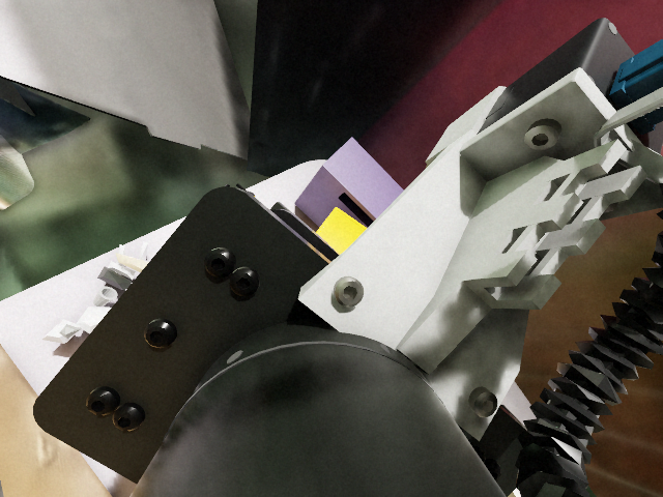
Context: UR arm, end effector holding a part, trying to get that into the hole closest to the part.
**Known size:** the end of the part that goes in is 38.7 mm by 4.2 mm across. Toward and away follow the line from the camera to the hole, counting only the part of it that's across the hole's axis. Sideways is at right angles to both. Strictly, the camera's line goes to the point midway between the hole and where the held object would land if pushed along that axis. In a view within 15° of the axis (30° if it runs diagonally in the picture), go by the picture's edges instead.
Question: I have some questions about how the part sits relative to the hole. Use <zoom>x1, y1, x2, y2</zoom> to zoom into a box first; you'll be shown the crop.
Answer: <zoom>300, 160, 410, 270</zoom>
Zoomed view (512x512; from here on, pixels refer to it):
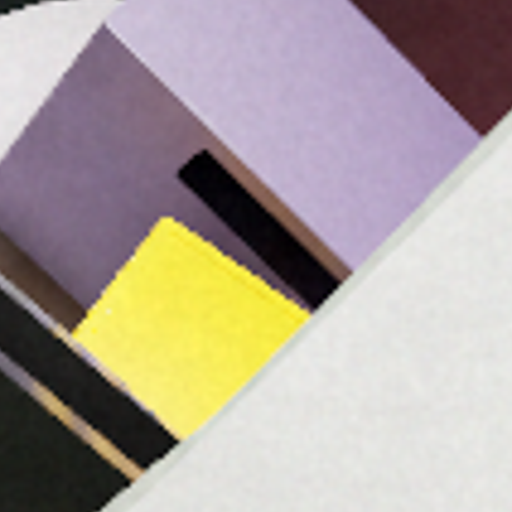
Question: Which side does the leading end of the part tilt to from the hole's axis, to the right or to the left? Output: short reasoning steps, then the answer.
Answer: Leading end at x=266, y=290
20 mm back along its center line: x=204, y=383
If it were straight, that would be at x=199, y=378
The difference has a component of 6.8 px to the right
At about 6.96 px/mm, that's 6.8 / 6.96 = 1.0 mm
Its tail end leans asin(1.0 / 20) = 3° that way, so its leading end points to the left
Answer: Left
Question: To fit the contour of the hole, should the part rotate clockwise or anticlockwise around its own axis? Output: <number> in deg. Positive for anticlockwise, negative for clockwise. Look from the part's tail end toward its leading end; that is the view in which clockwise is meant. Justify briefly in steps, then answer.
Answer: Across its leading end, its midline runs from x=162, y=219 to x=371, y=362
Matched to the hole, that would run from x=172, y=206 to x=358, y=372
So it's rolled about 12° anticlockwise
Answer: -12
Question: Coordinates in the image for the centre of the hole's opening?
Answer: x=290, y=260
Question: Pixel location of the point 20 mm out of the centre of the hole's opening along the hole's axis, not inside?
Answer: x=225, y=345
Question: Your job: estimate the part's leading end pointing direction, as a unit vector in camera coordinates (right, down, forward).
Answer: [0.50, -0.71, 0.50]
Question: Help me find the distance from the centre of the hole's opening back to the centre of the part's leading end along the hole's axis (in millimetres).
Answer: 7.2 mm
